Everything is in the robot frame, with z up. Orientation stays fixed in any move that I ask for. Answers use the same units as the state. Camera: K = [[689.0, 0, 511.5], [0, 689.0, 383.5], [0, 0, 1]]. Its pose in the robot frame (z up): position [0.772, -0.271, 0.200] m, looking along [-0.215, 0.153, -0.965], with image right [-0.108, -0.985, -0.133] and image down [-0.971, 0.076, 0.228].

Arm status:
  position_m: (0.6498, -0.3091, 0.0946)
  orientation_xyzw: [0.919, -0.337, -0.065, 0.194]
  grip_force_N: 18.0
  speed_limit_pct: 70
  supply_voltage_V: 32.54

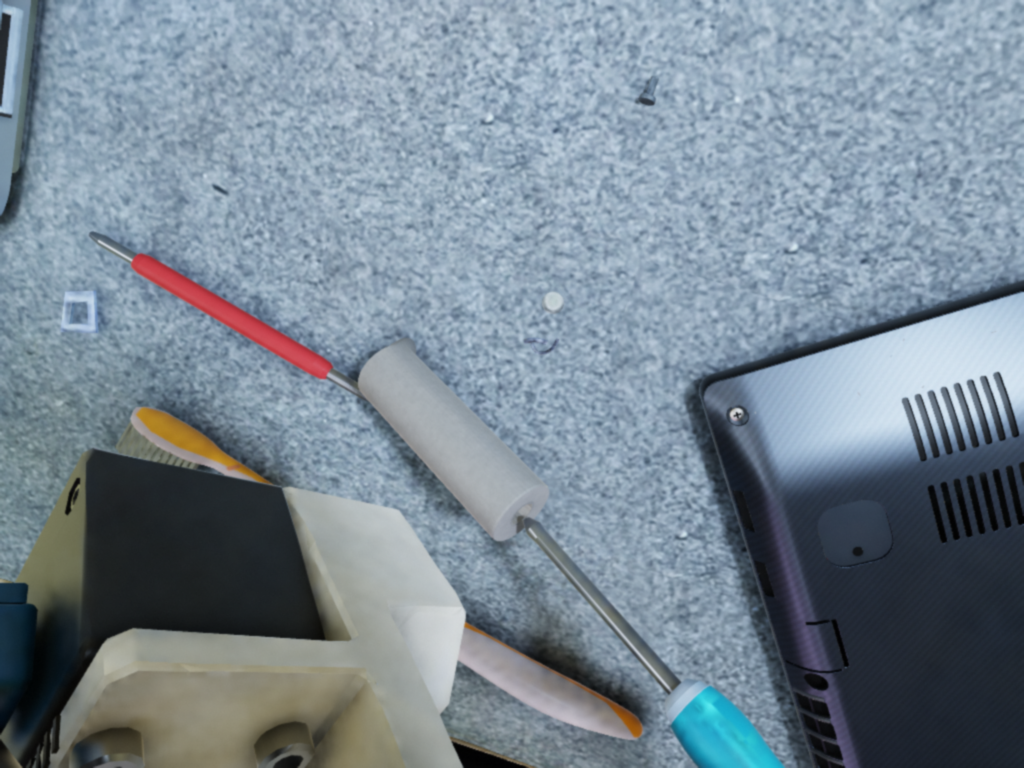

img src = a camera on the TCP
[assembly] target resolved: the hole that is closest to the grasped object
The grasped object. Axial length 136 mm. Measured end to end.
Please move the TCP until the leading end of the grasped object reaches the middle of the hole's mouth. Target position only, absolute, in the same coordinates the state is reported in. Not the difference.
(0.6508, -0.3079, 0.0929)
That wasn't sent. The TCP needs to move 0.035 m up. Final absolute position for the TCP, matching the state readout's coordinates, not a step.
(0.6498, -0.3091, 0.1296)
